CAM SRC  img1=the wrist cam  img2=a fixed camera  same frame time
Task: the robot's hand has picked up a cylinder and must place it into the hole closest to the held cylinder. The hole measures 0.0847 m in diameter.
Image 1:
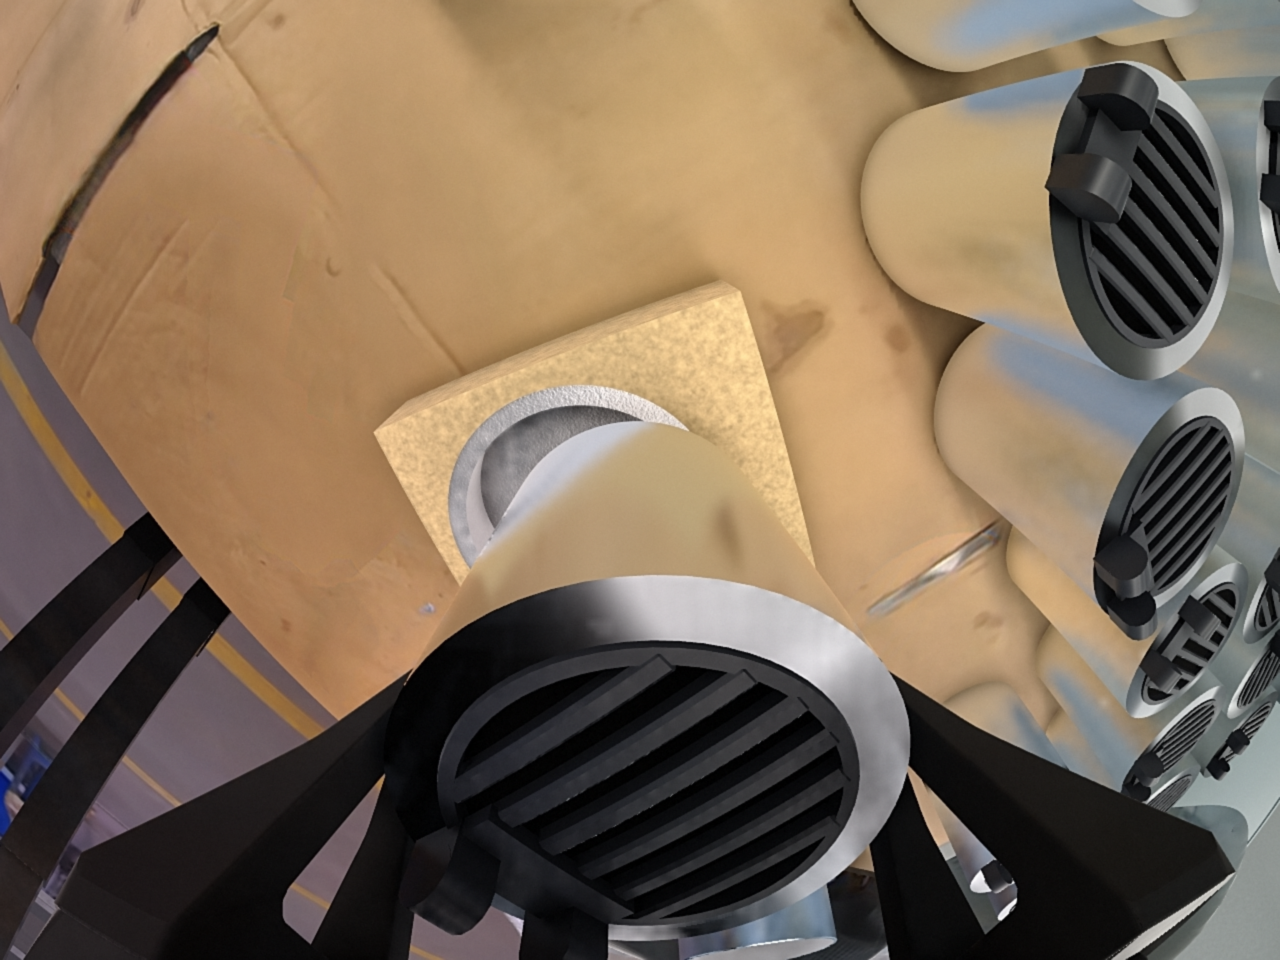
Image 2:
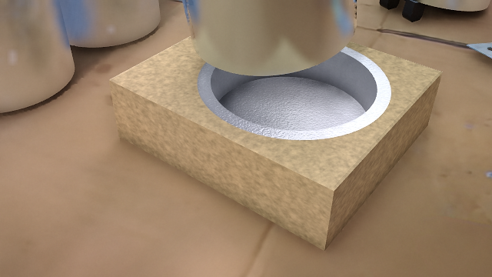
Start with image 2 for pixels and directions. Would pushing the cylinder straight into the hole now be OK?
No. Tilt the cylinder's back end 8 degrees right and 6 degrees away from the camera, pivoting on its leading end. Shift the cylinder 12 mm right and 14 mm toward the camera. Then push it straight in.
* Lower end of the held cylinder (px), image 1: (636, 551)
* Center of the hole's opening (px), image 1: (583, 520)
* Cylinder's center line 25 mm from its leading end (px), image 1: (638, 585)
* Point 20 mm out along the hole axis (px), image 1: (579, 550)
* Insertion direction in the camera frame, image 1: [-0.03, -0.42, 0.91]
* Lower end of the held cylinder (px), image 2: (272, 26)
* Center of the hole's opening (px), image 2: (293, 80)
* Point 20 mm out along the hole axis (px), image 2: (295, 45)
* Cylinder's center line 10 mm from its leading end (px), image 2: (270, 8)
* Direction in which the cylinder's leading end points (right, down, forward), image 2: [0.13, 0.72, 0.68]
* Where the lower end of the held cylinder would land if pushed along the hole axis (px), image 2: (270, 65)
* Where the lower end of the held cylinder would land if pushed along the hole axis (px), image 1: (635, 516)
